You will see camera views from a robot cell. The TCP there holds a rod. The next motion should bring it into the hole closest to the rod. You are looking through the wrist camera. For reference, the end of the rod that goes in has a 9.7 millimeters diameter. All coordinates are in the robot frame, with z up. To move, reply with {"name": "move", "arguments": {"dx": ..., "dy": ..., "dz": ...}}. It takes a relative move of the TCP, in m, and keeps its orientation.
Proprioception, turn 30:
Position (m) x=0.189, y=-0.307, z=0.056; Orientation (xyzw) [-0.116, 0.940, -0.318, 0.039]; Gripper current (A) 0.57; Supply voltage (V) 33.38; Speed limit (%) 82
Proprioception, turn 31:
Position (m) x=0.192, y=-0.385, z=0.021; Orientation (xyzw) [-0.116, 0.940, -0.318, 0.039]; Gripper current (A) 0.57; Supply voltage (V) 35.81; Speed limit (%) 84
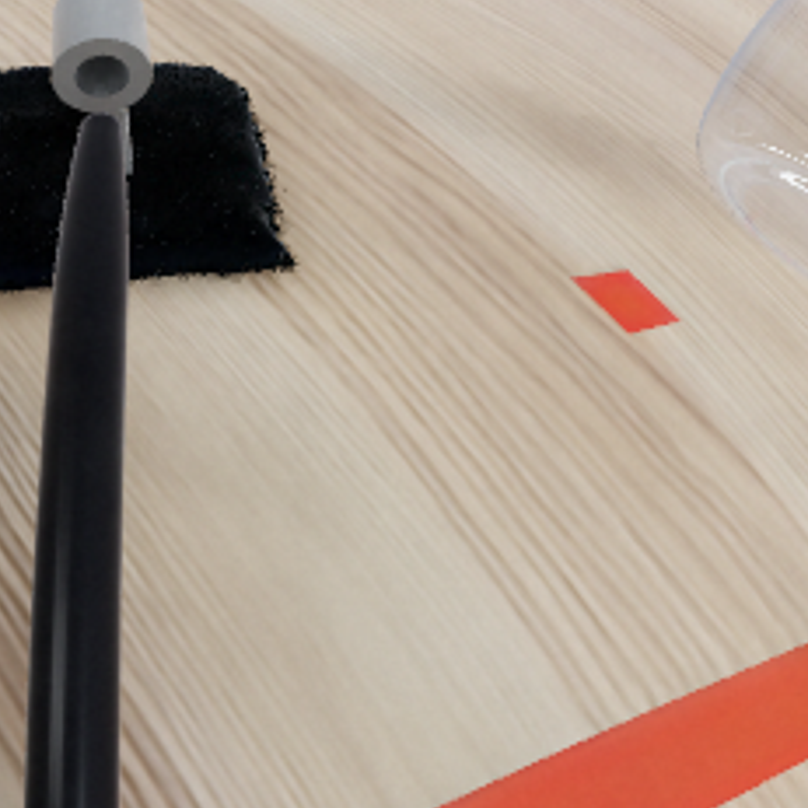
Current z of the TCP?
0.021 m

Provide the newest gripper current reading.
0.57 A

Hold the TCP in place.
{"name": "move", "arguments": {"dx": 0.000, "dy": 0.000, "dz": 0.000}}

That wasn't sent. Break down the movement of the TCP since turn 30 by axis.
x=0.003, y=-0.078, z=-0.035
